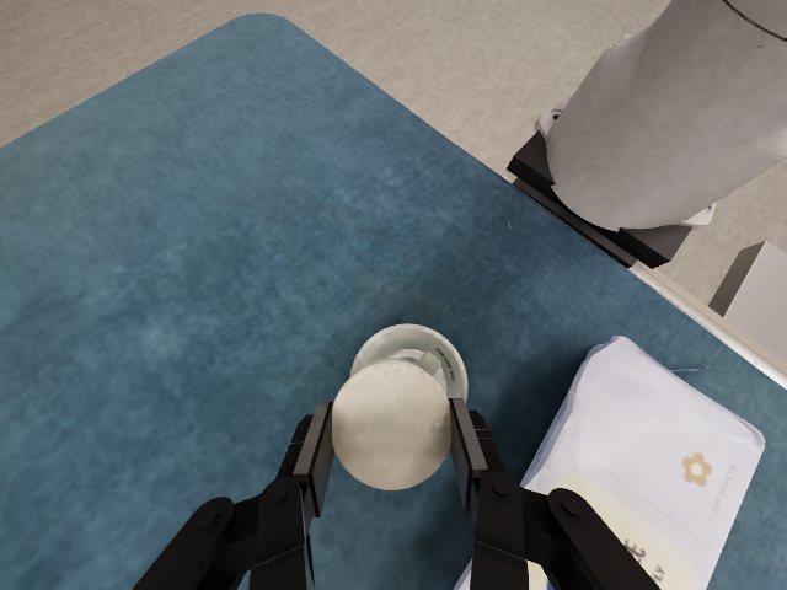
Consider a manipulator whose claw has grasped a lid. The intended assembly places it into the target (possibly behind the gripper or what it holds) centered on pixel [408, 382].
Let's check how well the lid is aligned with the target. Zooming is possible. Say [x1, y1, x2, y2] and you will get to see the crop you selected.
[260, 260, 550, 550]
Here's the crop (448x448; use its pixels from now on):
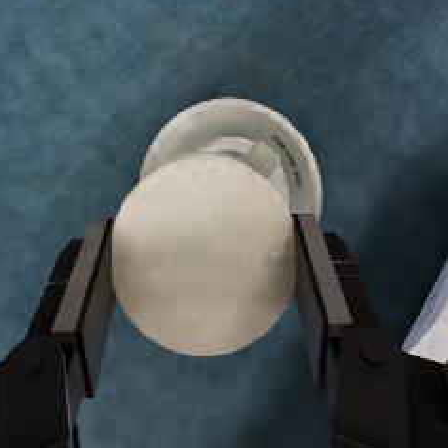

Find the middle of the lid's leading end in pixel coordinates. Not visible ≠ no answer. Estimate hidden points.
[204, 234]

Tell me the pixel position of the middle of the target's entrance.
[230, 188]

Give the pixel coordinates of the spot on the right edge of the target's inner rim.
[315, 188]

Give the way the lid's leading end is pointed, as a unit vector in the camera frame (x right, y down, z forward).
[0.01, 0.10, 0.99]

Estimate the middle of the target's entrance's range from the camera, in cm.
18.2 cm

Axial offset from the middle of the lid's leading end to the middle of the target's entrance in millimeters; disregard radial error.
Hard to tell from nearly end-on: roughly 17 to 36 mm. A look from the side would help.

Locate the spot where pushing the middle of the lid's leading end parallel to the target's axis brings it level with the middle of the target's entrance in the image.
[203, 227]

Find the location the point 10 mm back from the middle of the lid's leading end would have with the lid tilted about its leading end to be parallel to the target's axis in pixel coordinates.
[204, 237]

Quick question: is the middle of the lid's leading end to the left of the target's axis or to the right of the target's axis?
left

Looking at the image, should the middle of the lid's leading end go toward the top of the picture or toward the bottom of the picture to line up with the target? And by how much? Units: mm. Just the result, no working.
14.3 mm up

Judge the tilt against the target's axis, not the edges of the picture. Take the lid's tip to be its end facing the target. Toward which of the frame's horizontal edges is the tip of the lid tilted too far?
Toward the top edge

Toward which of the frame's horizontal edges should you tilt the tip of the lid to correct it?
Toward the bottom edge
